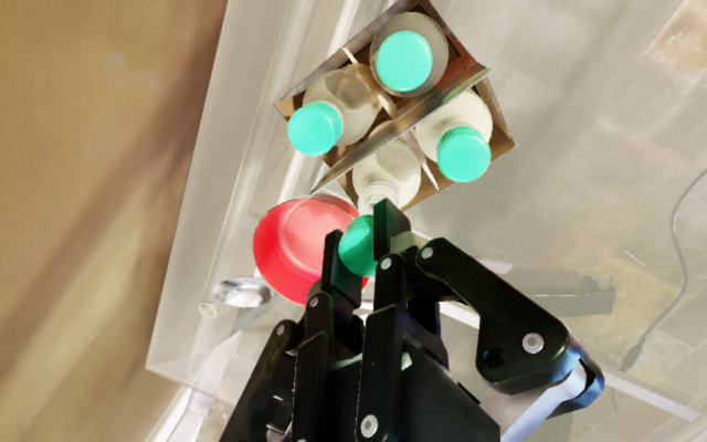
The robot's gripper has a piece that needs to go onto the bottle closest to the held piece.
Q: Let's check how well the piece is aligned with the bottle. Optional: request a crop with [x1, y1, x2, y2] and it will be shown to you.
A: [310, 170, 430, 290]
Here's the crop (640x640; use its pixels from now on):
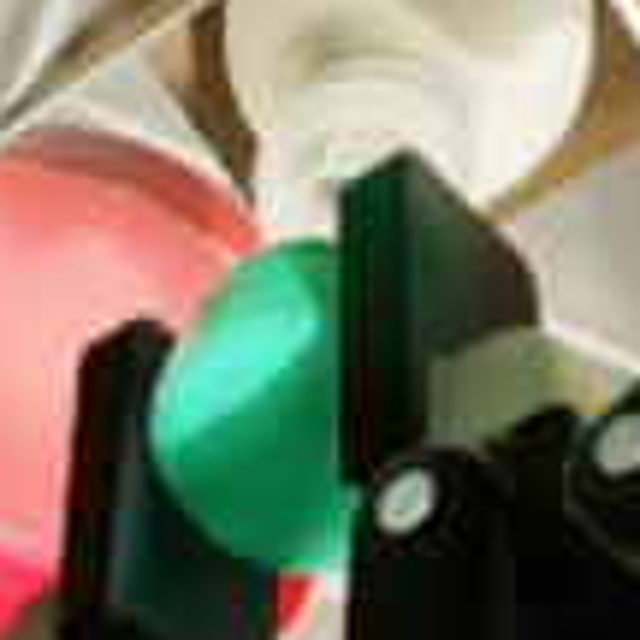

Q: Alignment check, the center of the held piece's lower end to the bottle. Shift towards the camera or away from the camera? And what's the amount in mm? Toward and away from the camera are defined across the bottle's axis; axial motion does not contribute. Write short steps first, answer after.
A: Leading end at (327, 360), bottle at (351, 251)
Gap along the axis ≈ 24.5 mm
Pushed straight on, it lands at (355, 250)
Its miss has a component of 2.0 px towards the camera
Scale that way ≈ 8.82 px/mm
Offset = 2.0 / 8.82 = 0.2 mm
Answer: away, 0.2 mm

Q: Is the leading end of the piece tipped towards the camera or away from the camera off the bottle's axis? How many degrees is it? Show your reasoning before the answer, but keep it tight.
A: Leading end at (327, 360)
10 mm back along its center line: (306, 411)
If it were straight, that would be at (314, 412)
The difference has a component of 1.6 px away from the camera
At about 9.91 px/mm, that's 1.6 / 9.91 = 0.2 mm
Its back end leans asin(0.2 / 10) = 1° that way, so its leading end points towards the camera
Answer: towards, 1°
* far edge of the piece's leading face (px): (298, 474)
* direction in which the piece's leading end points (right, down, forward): [0.23, -0.42, 0.88]
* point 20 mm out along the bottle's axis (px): (329, 339)
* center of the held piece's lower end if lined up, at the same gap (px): (323, 361)
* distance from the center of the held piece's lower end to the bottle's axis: 0.4 mm
